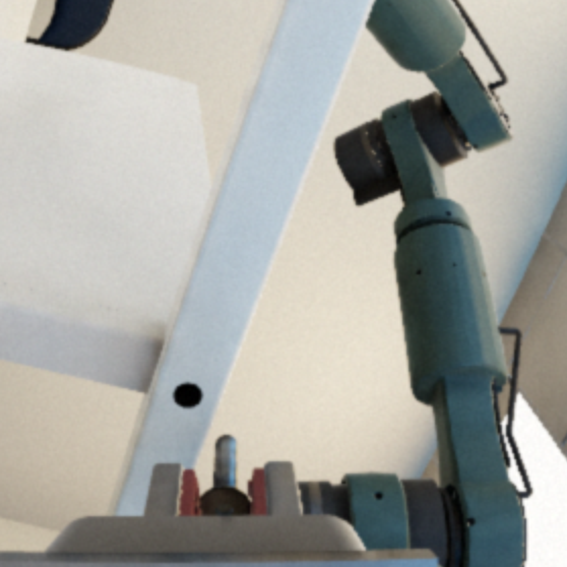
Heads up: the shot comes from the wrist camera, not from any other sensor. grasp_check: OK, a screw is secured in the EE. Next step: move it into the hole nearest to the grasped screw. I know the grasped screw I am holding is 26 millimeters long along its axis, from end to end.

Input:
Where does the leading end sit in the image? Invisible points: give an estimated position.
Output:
(226, 443)
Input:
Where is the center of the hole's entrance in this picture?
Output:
(187, 395)
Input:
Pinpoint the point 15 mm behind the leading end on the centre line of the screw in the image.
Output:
(225, 480)
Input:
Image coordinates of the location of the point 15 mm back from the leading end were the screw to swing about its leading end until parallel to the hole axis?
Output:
(229, 485)
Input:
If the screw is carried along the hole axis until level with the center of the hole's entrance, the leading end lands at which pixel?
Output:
(224, 425)
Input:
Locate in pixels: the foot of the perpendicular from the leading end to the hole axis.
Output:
(188, 412)
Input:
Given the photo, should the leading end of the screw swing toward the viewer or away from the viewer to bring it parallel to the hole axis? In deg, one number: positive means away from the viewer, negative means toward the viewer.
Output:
-5
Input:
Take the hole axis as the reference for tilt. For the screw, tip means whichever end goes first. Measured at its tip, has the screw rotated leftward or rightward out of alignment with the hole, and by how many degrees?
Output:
Rightward, 3°
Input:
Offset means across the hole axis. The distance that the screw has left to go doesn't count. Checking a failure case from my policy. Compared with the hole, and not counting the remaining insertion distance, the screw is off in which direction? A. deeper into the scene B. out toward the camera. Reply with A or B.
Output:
A
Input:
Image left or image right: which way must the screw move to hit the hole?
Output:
Image left
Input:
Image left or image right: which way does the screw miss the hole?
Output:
Image right
